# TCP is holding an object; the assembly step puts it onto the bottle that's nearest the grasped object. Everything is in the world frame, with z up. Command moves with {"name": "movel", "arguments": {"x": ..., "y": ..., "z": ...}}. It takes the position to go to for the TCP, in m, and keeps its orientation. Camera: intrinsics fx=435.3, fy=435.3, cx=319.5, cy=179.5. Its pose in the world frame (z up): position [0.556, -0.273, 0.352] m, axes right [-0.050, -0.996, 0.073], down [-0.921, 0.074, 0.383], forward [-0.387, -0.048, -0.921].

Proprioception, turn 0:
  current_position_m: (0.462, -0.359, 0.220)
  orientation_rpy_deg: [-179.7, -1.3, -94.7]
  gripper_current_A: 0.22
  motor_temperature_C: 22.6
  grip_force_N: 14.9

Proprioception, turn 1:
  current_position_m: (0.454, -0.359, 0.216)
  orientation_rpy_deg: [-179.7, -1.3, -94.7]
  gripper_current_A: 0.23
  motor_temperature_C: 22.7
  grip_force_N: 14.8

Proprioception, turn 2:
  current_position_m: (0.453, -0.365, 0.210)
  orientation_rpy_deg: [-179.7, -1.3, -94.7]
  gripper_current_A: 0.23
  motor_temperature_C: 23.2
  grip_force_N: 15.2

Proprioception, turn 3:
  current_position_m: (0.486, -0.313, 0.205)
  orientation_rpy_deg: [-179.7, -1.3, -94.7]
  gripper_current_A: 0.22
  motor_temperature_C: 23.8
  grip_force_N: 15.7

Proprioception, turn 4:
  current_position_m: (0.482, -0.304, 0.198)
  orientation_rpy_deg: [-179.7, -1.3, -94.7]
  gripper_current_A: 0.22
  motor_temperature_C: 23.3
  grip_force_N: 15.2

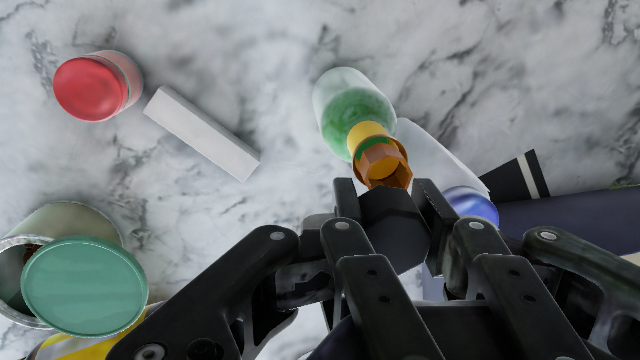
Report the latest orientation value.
[-179.7, -1.3, -94.7]
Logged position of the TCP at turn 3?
(0.486, -0.313, 0.205)
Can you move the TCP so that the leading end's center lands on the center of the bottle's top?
{"name": "movel", "arguments": {"x": 0.483, "y": -0.313, "z": 0.166}}
